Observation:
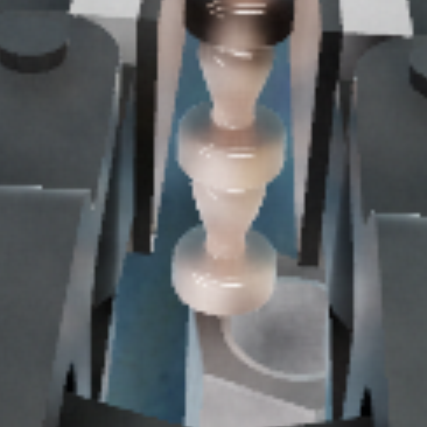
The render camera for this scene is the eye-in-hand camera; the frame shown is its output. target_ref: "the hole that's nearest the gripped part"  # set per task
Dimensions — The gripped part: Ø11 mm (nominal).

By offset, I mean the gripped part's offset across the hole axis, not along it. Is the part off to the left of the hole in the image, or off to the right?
It's off to the left.

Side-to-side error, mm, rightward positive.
-7.9 mm

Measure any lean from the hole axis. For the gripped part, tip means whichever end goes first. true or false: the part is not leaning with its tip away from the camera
true

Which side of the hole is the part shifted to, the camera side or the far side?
The far side, 4.0 mm.

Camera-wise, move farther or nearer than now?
Nearer
